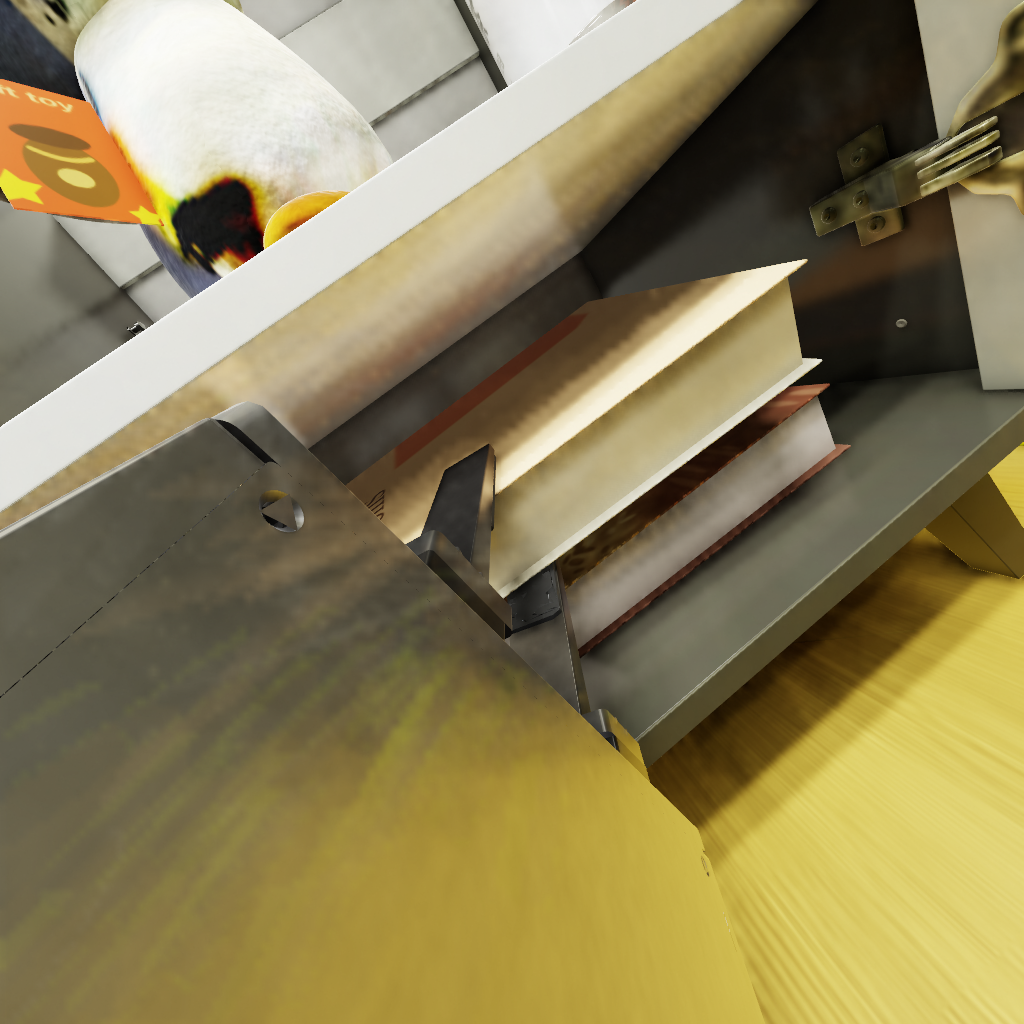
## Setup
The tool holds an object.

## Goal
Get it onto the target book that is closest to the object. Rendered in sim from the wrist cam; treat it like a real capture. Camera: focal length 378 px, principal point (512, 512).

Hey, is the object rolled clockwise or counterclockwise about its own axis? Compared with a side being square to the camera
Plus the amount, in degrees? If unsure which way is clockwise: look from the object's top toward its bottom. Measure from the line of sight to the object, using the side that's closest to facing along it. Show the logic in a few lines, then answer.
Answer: Across its bottom, its midline runs from (364, 592) to (681, 354)
Square to the camera, that would run from (365, 584) to (690, 355)
So it's rolled about 4° counterclockwise
Final answer: 4° counterclockwise
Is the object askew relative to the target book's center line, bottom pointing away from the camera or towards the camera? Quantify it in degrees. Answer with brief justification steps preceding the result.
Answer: If it were straight, the object would be seen about 75° from end-on
It's seen about 65° from end-on
Its top leans 75 - 65 = 10° towards the camera, so its bottom points away from the camera
Final answer: 10° away
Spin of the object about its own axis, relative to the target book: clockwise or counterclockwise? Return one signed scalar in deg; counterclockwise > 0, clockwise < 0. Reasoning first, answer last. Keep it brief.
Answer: Across its bottom, its midline runs from (364, 592) to (681, 354)
Matched to the target book, that would run from (363, 598) to (674, 354)
So it's rolled about 3° clockwise
Final answer: -3
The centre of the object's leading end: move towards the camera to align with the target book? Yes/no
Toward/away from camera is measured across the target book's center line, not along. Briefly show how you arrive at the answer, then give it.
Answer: Bottom at (521, 474), target book at (562, 505)
Gap along the axis ≈ 42.6 mm
Pushed straight on, it lands at (558, 527)
Its miss has a component of 16.3 px towards the camera
Scale that way ≈ 0.58 px/mm
Offset = 16.3 / 0.58 = 28.1 mm
Final answer: no
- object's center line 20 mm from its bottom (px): (503, 448)
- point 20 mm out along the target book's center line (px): (547, 482)
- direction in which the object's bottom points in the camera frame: [0.53, 0.69, 0.49]
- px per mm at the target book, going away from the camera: 0.5
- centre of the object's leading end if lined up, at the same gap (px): (529, 456)
